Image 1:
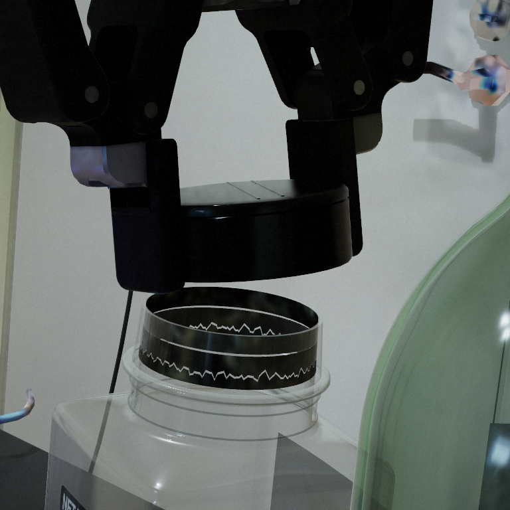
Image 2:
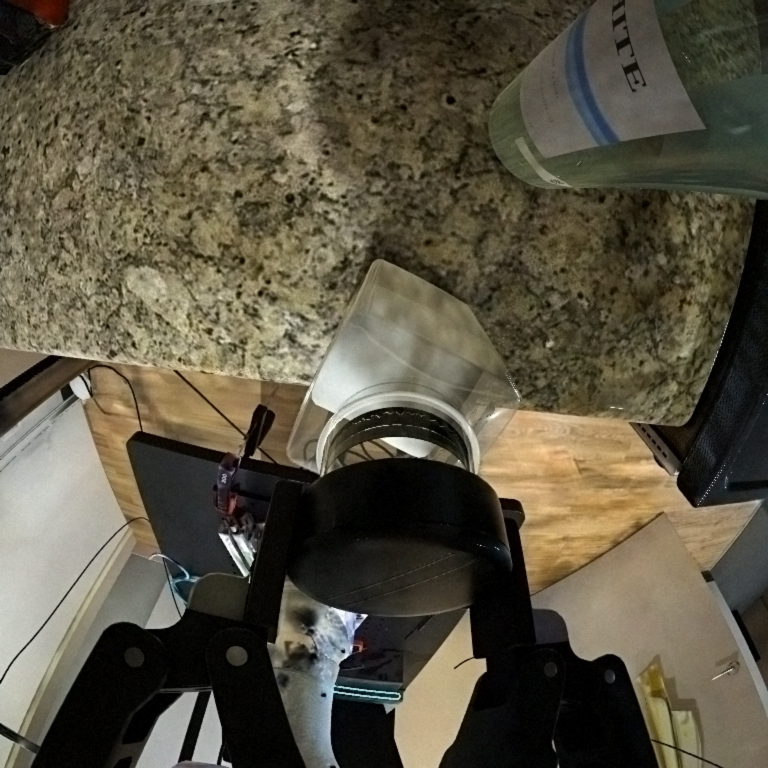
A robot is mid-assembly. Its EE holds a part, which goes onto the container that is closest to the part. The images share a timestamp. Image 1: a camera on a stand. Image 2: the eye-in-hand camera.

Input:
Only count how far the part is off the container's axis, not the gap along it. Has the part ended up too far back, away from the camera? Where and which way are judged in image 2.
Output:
No

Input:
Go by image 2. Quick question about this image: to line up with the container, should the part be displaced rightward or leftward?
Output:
It should be displaced leftward.

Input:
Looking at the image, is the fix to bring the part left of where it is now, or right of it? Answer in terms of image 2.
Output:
The fix is to bring it left.

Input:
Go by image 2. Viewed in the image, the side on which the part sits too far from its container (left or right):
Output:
Right

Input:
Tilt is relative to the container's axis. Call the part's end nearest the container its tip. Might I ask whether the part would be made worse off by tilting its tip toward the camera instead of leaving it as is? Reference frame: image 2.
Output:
Yes

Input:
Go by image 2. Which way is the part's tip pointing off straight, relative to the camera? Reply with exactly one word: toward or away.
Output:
toward
